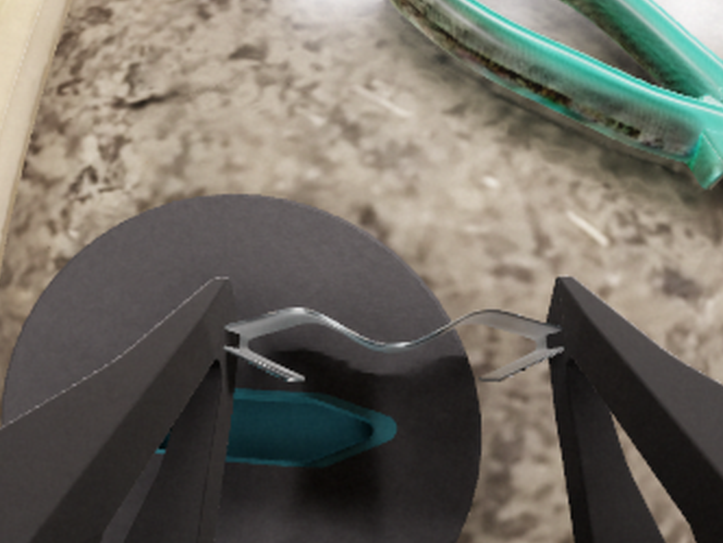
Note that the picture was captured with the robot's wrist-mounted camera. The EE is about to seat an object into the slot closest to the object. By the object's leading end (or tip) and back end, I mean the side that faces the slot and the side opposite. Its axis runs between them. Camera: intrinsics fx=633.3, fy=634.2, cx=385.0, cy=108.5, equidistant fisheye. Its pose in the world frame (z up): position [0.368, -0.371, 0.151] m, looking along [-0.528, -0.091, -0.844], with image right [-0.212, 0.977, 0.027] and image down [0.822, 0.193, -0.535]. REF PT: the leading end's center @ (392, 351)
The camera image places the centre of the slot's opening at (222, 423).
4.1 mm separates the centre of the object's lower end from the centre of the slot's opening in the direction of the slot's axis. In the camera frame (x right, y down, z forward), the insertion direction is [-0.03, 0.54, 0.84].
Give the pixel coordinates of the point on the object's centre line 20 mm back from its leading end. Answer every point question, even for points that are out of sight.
(393, 347)

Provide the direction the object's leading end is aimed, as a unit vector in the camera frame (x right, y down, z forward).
[0.00, 0.41, 0.91]

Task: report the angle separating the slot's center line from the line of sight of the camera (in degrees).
13.0°

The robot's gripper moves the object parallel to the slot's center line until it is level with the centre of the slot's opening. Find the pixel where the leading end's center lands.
(391, 355)

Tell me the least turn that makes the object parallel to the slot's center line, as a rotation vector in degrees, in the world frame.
[0, -9, 0]

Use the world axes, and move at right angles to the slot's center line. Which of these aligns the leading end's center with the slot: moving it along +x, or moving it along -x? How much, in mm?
+x, 23.1 mm

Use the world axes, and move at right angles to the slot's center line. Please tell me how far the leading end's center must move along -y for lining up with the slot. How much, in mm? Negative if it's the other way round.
30.4

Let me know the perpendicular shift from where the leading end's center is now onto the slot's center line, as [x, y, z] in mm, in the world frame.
[23.1, -30.4, 0.0]

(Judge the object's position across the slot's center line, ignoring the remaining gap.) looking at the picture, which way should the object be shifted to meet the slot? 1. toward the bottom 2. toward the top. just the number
1

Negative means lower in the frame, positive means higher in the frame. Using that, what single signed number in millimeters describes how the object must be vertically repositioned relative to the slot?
-16.1 mm

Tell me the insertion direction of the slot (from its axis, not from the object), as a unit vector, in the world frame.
[0.00, 0.00, -1.00]

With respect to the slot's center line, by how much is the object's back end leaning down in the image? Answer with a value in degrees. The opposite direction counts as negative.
8.4

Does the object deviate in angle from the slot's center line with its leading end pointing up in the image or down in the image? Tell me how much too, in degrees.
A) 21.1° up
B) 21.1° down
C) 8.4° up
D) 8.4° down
C

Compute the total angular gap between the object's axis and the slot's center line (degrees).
8.5°
